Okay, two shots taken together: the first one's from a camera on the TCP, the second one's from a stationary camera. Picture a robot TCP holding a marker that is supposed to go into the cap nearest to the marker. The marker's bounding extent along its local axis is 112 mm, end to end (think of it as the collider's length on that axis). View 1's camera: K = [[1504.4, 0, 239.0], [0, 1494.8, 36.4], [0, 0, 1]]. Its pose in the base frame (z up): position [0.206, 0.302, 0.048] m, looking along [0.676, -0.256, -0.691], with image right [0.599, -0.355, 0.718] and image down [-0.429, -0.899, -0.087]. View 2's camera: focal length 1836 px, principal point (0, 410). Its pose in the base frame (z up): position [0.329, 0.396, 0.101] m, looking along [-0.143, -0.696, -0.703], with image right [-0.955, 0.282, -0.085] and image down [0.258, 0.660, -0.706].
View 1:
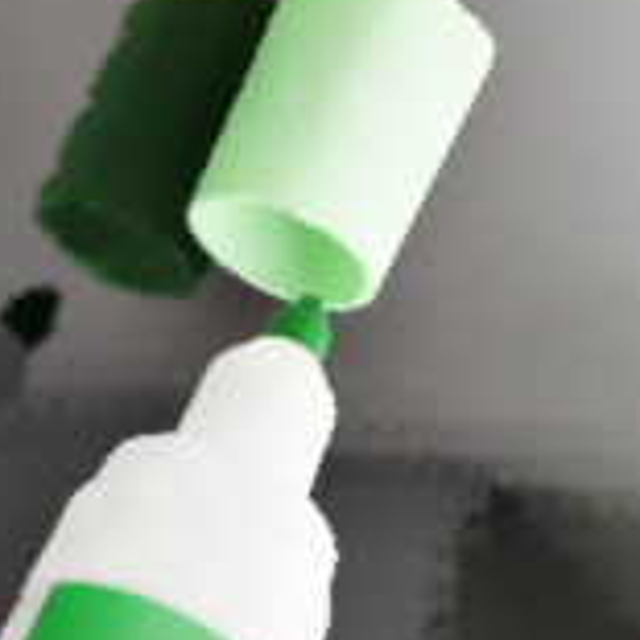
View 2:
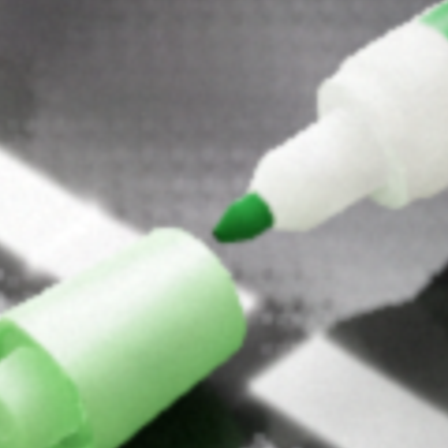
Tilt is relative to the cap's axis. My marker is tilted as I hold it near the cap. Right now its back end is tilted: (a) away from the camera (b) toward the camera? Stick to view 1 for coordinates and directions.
b
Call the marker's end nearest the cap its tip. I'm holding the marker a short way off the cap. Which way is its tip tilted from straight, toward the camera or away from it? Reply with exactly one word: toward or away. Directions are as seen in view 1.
away
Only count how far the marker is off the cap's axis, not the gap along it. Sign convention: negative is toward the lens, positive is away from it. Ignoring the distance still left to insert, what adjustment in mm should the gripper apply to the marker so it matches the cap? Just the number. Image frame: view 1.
3.4
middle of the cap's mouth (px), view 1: (279, 253)
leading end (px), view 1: (312, 301)
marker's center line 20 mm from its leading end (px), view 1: (212, 527)
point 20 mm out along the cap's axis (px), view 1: (167, 490)
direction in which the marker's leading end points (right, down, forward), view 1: [0.35, -0.59, 0.73]
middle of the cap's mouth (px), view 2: (193, 292)
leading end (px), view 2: (216, 237)
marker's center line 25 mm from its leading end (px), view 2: (405, 118)
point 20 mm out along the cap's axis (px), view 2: (321, 206)
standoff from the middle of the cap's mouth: 3.9 mm
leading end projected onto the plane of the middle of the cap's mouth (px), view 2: (190, 254)
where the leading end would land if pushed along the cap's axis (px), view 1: (332, 256)
